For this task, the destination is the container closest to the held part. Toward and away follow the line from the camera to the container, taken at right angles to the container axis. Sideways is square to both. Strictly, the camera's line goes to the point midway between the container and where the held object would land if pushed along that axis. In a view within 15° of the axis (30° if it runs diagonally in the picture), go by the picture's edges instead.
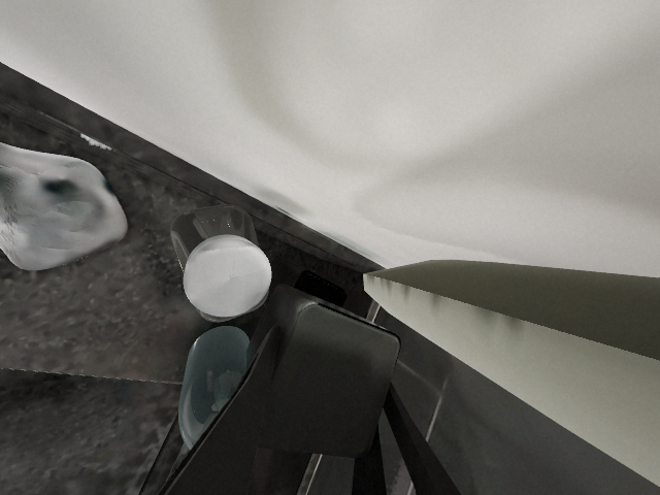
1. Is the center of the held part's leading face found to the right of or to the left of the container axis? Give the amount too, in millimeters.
27.4 mm left
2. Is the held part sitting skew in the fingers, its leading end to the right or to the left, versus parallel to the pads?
Left
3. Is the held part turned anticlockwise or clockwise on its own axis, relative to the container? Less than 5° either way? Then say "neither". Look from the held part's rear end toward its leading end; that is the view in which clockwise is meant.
neither
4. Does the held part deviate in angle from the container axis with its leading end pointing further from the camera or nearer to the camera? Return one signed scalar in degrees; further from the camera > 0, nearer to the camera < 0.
11
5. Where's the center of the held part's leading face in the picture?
x=296, y=330
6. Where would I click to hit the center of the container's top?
x=317, y=309
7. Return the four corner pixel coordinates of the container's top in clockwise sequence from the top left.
x=308, y=273, x=348, y=294, x=324, y=342, x=279, y=326
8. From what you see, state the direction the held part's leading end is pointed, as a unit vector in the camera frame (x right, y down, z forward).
[-0.40, 0.06, 0.92]
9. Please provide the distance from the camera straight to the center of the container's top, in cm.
23.7 cm
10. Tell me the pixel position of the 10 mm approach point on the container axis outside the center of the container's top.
x=321, y=312
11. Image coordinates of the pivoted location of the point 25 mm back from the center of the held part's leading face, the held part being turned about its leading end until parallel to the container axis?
x=308, y=344
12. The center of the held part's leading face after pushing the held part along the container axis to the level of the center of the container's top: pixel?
x=286, y=316
